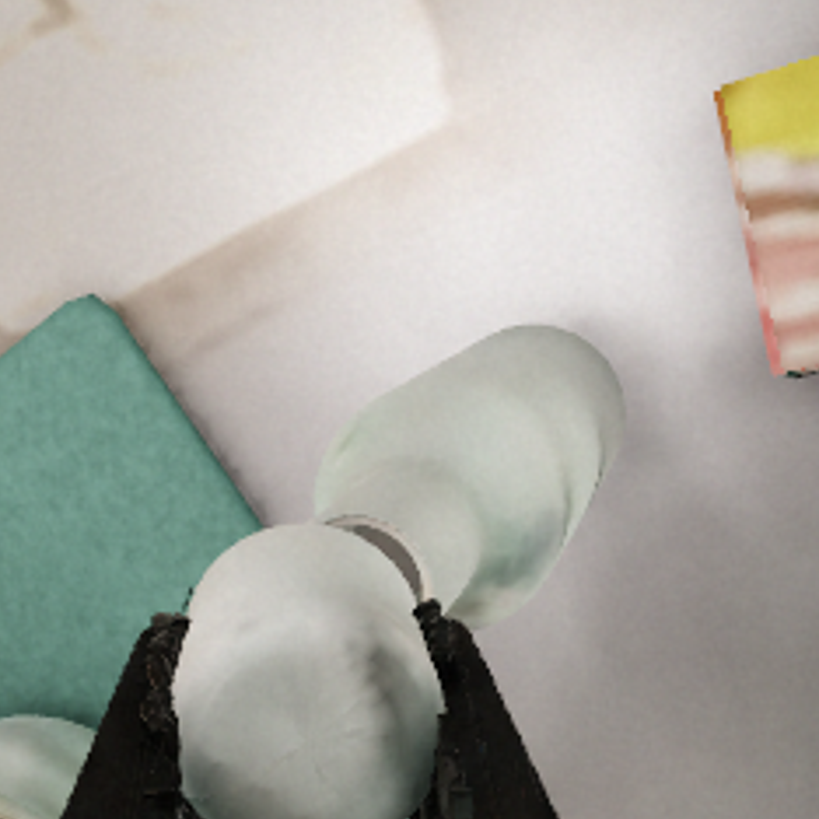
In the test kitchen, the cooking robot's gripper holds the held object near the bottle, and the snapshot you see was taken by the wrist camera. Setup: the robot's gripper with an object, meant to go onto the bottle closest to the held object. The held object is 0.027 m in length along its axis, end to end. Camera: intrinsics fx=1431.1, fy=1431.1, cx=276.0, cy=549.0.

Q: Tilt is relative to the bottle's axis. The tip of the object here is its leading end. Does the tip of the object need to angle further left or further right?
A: Further right
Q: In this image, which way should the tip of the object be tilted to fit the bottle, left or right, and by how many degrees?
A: Right, 18 degrees
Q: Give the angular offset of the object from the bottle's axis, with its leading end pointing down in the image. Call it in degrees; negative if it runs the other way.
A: 0
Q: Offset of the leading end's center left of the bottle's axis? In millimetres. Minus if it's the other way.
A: +0.1
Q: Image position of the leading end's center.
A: [303, 638]
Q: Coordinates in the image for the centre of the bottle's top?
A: [357, 588]
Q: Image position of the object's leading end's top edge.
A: [303, 523]
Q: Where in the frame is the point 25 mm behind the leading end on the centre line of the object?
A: [305, 733]
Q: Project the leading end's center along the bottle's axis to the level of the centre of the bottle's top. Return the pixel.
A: [357, 585]
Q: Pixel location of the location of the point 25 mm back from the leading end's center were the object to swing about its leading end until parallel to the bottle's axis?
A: [212, 727]
